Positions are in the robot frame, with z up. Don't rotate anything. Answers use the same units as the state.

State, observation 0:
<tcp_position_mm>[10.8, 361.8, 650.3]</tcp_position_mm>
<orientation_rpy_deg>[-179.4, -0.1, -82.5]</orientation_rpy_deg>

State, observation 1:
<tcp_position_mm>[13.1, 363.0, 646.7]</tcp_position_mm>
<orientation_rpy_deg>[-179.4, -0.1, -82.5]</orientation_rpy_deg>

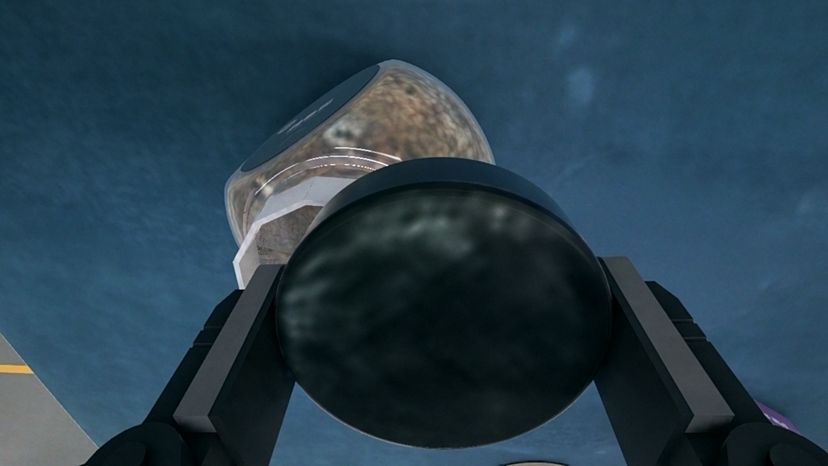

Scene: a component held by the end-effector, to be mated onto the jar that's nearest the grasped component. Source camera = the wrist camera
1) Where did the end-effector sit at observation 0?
[10.8, 361.8, 650.3]
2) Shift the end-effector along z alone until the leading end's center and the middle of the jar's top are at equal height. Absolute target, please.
[13.1, 363.0, 632.2]
